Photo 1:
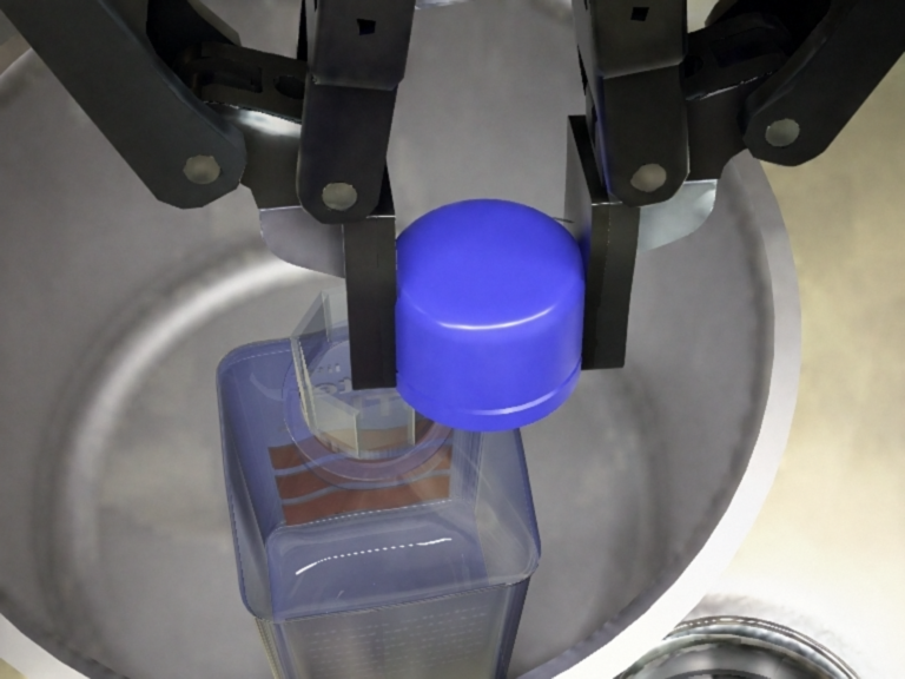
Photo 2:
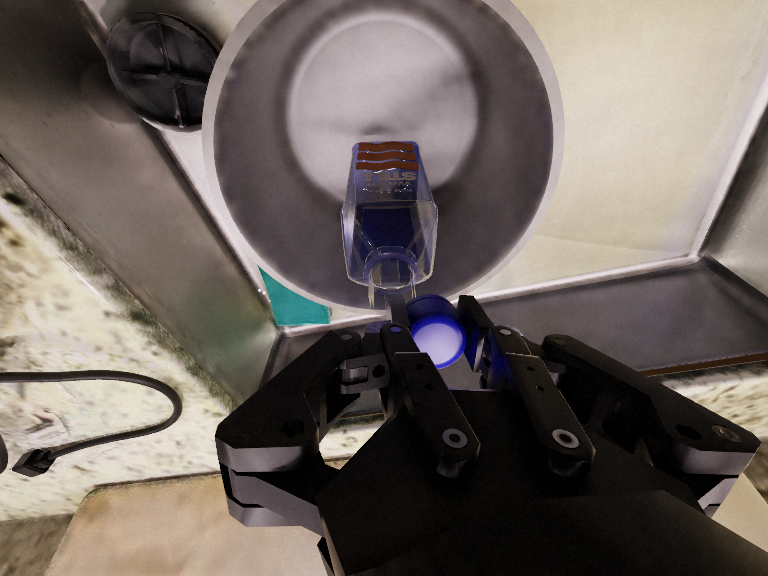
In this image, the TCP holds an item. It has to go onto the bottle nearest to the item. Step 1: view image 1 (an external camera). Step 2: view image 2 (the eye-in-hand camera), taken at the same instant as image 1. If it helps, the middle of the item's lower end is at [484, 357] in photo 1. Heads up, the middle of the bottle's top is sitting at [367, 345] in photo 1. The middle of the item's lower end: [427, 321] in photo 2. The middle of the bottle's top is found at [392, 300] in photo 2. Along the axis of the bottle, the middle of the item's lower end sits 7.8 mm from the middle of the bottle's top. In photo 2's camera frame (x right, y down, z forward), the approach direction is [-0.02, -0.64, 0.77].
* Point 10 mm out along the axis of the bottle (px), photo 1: [365, 319]
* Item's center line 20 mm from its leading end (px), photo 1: [485, 268]
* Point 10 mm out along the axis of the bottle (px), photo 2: [393, 313]
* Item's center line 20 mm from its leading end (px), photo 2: [434, 341]
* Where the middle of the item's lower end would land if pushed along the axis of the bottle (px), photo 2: [426, 311]
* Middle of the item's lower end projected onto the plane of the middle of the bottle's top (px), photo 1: [482, 377]
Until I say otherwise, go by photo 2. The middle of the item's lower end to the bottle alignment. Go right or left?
Left
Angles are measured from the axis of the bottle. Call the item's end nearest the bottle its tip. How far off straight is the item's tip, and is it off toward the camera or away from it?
18°, away from the camera
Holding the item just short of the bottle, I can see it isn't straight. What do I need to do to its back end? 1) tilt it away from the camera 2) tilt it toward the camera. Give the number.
1
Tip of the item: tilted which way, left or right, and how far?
3° to the left
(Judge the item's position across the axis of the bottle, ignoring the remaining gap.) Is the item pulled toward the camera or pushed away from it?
pushed
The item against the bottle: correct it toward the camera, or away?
toward the camera
